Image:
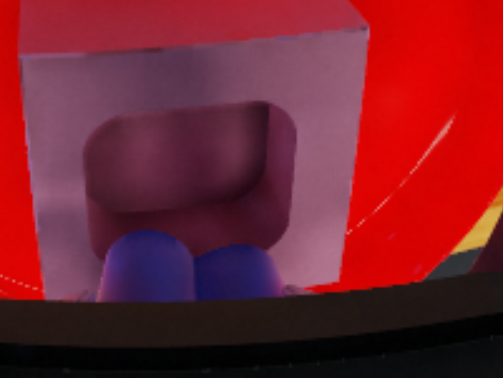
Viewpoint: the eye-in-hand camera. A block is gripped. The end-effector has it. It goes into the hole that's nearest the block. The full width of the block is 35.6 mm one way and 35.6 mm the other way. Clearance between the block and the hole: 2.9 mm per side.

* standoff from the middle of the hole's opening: 0.0089 m
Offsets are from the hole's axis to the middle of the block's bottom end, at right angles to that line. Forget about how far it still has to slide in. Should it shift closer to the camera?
Yes
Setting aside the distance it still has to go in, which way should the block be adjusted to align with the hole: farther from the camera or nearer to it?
Nearer
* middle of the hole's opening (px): x=191, y=192
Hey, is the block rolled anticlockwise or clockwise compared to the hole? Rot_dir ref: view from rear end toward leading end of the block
clockwise
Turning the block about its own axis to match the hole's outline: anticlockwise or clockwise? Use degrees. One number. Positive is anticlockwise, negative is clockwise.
+13
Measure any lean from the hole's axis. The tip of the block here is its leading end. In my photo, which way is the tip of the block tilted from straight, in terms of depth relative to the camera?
Away from the camera
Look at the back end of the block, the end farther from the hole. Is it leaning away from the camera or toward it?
Toward it
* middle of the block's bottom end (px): x=183, y=312
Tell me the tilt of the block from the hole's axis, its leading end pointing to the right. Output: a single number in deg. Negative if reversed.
+4
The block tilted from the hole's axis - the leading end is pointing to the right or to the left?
right
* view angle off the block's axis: 26 degrees
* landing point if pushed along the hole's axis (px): x=177, y=284
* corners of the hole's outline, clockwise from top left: x=80, y=115, x=300, y=95, x=286, y=253, x=91, y=274
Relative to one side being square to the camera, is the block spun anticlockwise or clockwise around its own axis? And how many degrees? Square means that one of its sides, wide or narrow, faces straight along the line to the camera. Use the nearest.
clockwise, 13 degrees
